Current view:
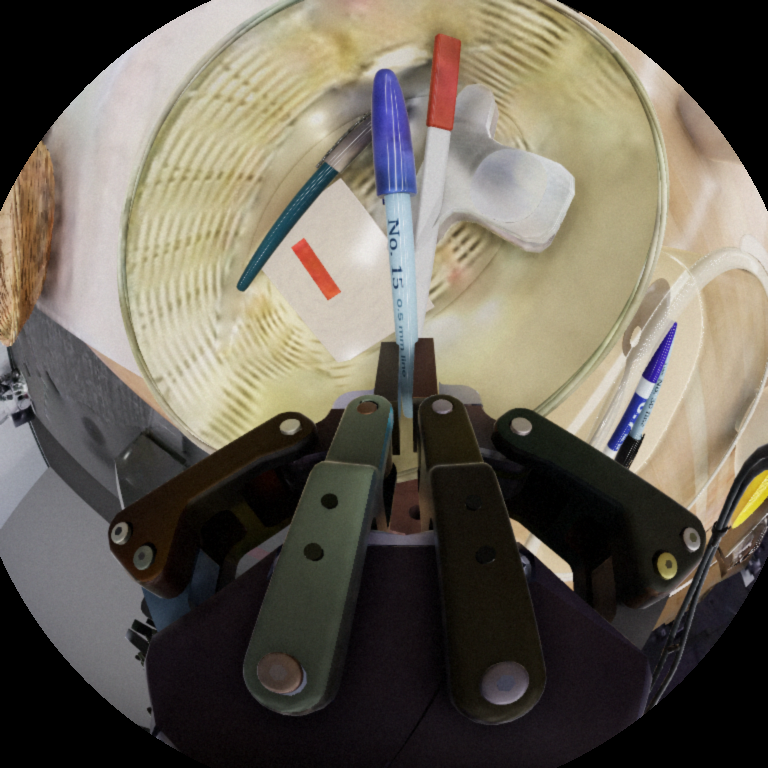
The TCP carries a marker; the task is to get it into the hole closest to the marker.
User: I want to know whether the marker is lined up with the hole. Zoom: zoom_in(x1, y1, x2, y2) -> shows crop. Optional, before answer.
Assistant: zoom_in(280, 300, 560, 580)
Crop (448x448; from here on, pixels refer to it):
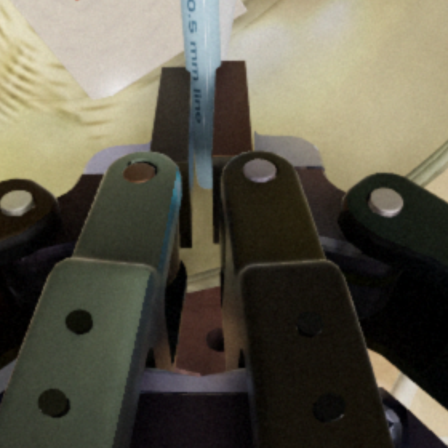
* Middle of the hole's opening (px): (220, 339)
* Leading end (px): (208, 185)
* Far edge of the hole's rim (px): (221, 328)
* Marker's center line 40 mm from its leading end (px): (202, 32)
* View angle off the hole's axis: 35°
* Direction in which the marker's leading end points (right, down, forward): [0.07, 0.90, 0.44]
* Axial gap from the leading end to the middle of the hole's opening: 66.4 mm
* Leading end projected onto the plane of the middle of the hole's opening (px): (197, 335)
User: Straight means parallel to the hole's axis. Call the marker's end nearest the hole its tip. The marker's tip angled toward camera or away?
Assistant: toward
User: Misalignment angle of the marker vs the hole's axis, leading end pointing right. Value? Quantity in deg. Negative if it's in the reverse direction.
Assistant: 5
